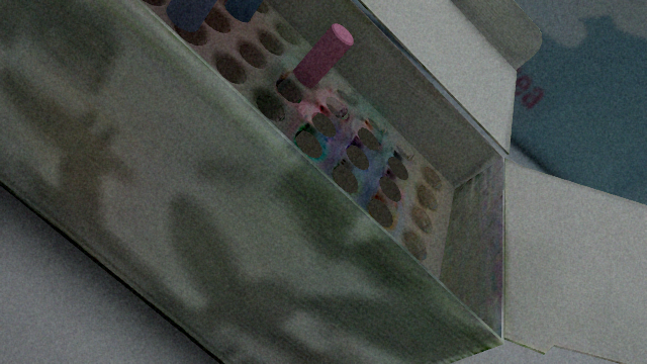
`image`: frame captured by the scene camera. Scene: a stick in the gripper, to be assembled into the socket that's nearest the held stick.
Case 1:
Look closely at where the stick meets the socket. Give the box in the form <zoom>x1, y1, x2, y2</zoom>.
<zoom>130, 0, 240, 110</zoom>
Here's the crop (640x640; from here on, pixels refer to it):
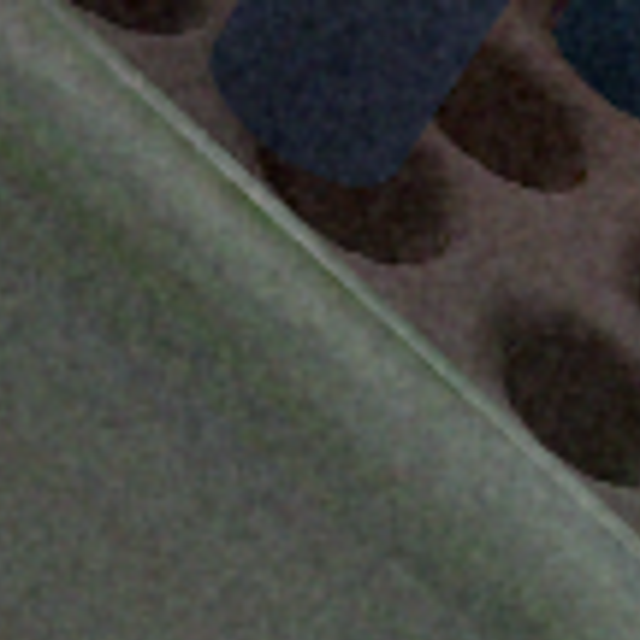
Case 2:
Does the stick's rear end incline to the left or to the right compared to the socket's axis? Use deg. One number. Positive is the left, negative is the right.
-2
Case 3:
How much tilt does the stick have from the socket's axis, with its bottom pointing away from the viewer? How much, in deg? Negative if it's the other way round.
0
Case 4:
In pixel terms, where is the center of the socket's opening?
(355, 188)
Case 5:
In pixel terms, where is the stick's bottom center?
(307, 107)
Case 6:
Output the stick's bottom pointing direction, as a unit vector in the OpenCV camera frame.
[-0.63, 0.52, 0.58]
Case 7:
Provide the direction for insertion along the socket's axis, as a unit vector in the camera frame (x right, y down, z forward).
[-0.61, 0.52, 0.59]
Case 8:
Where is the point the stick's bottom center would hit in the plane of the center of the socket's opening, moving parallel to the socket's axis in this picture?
(287, 141)
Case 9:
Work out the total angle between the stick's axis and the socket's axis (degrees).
2
